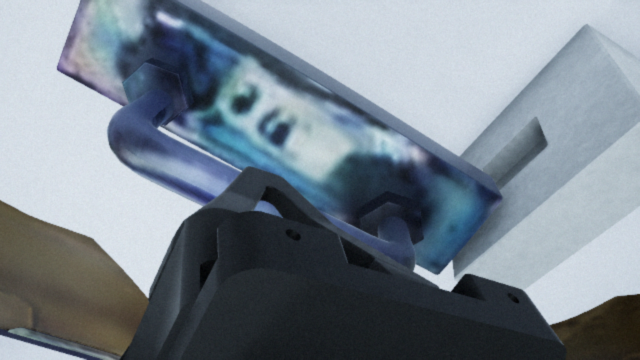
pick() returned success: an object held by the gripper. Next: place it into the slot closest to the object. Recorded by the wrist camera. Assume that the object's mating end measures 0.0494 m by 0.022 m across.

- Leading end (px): (467, 227)
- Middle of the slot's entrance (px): (502, 167)
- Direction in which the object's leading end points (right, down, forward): [0.87, 0.47, 0.14]
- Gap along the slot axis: 2.8 mm
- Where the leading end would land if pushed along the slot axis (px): (471, 230)
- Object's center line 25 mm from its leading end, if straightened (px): (423, 205)
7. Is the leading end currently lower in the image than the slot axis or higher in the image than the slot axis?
Lower
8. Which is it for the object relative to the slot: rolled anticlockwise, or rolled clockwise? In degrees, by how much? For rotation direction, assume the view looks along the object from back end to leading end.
13° anticlockwise
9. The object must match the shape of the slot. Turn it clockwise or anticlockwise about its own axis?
Clockwise
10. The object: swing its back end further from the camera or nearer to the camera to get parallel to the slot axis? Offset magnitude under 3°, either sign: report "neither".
Nearer
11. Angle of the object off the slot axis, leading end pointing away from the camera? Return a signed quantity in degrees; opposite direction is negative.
-5
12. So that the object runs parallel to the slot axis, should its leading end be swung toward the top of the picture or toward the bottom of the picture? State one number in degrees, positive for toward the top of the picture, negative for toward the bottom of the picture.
1
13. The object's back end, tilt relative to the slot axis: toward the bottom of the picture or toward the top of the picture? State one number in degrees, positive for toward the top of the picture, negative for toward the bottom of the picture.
1
